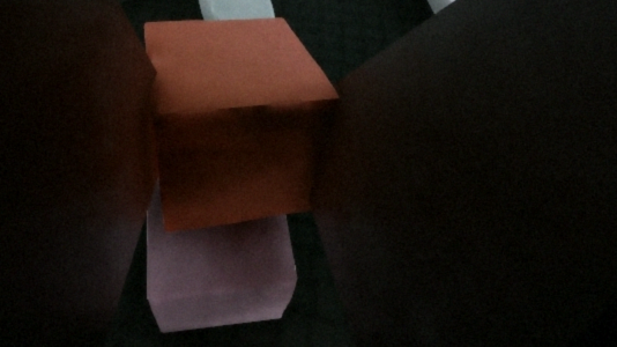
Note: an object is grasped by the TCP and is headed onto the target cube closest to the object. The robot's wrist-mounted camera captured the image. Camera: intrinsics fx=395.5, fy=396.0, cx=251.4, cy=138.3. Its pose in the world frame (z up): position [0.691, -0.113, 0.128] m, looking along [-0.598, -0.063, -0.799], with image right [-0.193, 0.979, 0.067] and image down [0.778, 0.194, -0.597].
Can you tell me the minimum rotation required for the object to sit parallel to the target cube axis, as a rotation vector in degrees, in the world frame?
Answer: [-2, 13, 0]
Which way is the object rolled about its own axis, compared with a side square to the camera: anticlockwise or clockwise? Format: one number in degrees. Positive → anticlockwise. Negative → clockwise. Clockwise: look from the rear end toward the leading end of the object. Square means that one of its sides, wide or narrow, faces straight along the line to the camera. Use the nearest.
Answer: +13
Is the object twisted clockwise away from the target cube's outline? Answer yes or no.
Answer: No
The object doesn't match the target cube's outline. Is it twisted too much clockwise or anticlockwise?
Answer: anticlockwise
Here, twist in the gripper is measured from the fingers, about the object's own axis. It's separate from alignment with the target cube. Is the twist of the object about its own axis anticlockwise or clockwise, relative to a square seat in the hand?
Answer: anticlockwise
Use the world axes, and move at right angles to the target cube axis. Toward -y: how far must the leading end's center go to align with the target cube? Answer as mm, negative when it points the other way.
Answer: -0.7
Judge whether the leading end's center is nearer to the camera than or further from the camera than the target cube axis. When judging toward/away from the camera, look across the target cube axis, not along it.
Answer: further
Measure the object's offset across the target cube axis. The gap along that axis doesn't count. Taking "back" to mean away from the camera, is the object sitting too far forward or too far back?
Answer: too far back
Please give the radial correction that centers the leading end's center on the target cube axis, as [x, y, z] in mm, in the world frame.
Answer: [12.7, 0.7, 0.0]
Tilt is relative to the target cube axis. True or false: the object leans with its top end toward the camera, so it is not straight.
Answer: False
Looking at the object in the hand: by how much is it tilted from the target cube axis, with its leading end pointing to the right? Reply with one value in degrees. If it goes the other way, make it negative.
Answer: -1
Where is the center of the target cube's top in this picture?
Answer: x=217, y=220
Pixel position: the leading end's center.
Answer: x=226, y=166
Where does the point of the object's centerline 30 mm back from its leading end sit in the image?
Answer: x=231, y=60
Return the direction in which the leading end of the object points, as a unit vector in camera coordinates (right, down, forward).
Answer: [-0.07, 0.77, 0.63]
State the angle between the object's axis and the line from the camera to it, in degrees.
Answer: 46°
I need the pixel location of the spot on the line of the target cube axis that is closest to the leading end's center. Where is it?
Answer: x=217, y=211
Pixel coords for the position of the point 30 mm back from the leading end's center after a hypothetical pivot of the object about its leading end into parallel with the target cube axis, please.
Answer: x=229, y=82
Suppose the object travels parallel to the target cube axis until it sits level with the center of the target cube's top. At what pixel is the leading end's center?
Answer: x=226, y=176
